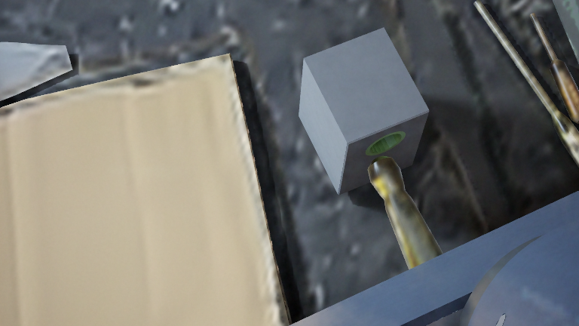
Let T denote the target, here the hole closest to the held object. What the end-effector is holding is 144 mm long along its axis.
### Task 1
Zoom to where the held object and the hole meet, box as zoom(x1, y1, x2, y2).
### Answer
zoom(330, 80, 490, 240)
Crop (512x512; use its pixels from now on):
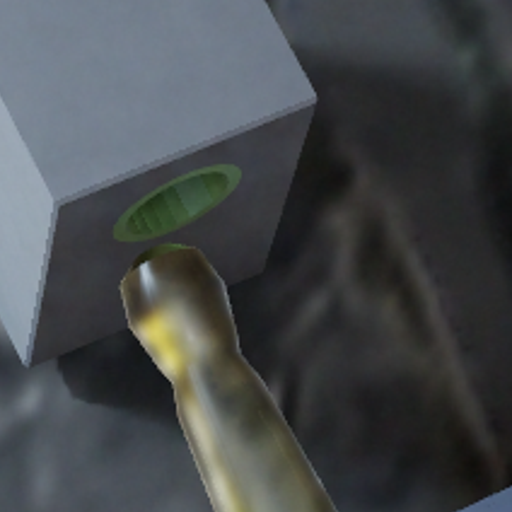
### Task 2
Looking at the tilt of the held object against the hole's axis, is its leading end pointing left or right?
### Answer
Right
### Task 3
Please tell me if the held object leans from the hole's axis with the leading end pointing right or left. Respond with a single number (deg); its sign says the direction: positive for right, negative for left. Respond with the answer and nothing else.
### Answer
3
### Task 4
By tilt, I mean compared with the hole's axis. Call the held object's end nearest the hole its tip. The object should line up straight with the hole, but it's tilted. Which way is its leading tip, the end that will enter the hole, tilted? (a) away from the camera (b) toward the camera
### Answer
b
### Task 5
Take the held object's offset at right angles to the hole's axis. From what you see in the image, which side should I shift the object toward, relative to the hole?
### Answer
The right
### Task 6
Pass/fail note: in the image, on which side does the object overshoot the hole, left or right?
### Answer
Left
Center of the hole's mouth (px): [177, 203]
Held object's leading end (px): [153, 252]
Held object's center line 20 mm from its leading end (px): [229, 419]
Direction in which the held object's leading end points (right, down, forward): [-0.37, -0.88, 0.31]
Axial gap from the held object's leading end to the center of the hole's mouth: 4.1 mm
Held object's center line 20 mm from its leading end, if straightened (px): [237, 413]
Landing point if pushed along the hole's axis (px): [137, 221]
